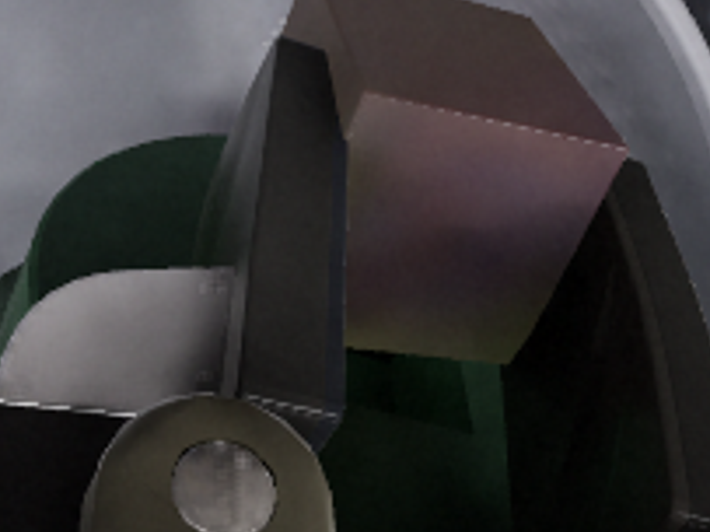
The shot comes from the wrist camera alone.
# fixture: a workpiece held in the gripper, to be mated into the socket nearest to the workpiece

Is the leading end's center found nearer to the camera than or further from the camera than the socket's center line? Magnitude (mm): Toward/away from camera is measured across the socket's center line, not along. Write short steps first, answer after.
Leading end at (364, 262), socket at (345, 311)
Gap along the axis ≈ 7.7 mm
Pushed straight in, it lands at (334, 321)
Its miss has a component of 13.8 px nearer to the camera
Scale that way ≈ 5.85 px/mm
Offset = 13.8 / 5.85 = 2.4 mm
Answer: Nearer, 2.4 mm

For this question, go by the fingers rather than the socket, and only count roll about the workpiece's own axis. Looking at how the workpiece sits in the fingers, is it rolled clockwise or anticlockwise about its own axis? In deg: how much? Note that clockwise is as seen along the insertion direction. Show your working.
Across its leading end, its midline runs from (242, 245) to (474, 278)
Square in the fingers, that would run from (241, 231) to (479, 292)
So it's rolled about 10° anticlockwise
Answer: Anticlockwise, 10°

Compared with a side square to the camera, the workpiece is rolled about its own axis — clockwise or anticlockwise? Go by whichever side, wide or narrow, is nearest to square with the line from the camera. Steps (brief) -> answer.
Across its leading end, its midline runs from (242, 245) to (474, 278)
Square to the camera, that would run from (249, 210) to (480, 315)
So it's rolled about 27° anticlockwise
Answer: Anticlockwise

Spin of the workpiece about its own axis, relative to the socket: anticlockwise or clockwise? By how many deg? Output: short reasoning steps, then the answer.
Across its leading end, its midline runs from (242, 245) to (474, 278)
Matched to the socket, that would run from (241, 231) to (479, 292)
So it's rolled about 10° anticlockwise
Answer: Anticlockwise, 10°

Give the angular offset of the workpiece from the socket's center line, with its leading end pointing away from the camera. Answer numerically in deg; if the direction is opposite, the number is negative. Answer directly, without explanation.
1

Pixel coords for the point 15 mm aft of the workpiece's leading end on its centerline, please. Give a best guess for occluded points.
(420, 138)

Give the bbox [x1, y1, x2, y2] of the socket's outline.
[217, 204, 474, 435]

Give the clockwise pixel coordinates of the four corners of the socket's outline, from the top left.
(234, 204), (441, 269), (474, 435), (217, 368)

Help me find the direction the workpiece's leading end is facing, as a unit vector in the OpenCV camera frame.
[-0.38, 0.86, 0.34]

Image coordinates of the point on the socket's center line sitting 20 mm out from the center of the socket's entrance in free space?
(426, 156)
